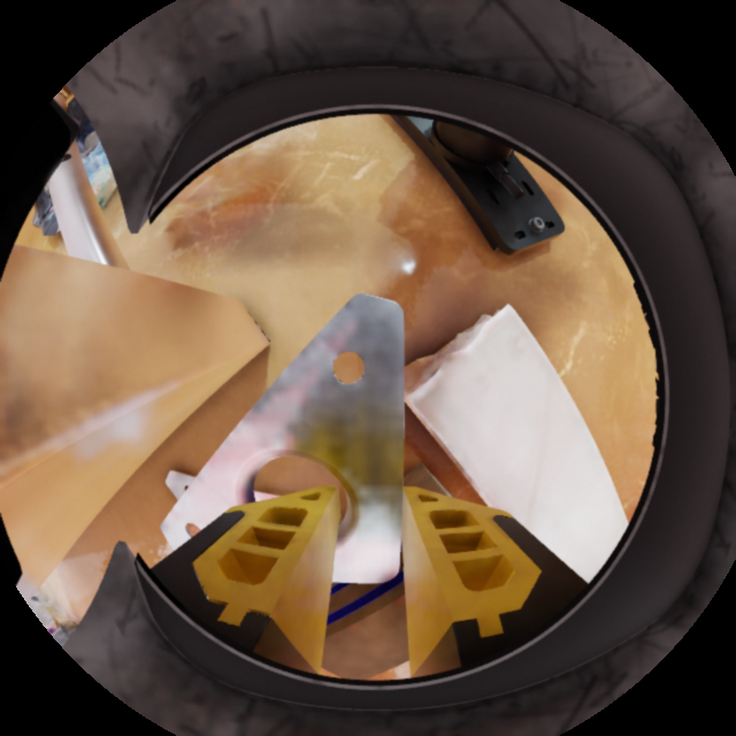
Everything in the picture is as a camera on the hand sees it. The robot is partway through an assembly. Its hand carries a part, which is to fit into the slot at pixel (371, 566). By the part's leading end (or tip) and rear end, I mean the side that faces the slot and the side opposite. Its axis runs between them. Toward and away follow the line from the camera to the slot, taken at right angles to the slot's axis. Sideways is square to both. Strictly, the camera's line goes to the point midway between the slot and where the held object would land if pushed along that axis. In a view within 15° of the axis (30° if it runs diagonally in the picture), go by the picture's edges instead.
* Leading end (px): (391, 577)
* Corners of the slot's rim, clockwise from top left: (328, 589), (416, 529), (419, 535), (327, 597)
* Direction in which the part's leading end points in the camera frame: [0.72, 0.70, 0.04]
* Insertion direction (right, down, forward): [0.66, 0.75, -0.03]
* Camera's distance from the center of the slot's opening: 14.3 cm
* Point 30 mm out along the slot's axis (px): (325, 526)
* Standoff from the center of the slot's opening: 3 mm
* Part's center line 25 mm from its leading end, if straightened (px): (347, 540)
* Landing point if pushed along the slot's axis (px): (396, 581)
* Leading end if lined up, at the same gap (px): (367, 563)

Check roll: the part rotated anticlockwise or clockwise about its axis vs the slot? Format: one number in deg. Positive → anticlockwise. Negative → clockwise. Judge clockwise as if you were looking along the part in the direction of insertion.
-8

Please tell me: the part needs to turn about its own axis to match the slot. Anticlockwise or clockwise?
Anticlockwise

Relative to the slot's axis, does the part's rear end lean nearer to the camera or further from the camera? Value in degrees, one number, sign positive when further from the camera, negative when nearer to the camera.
-1

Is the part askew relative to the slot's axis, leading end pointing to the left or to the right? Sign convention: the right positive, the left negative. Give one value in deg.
6

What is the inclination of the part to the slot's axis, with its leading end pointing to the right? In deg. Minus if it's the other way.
6

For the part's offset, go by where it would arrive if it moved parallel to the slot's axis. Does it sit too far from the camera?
No.

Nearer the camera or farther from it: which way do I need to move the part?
Farther from it.

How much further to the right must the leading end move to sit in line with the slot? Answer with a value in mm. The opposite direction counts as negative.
-2

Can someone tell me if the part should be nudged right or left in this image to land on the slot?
It should be nudged left.
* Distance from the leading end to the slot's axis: 25 mm
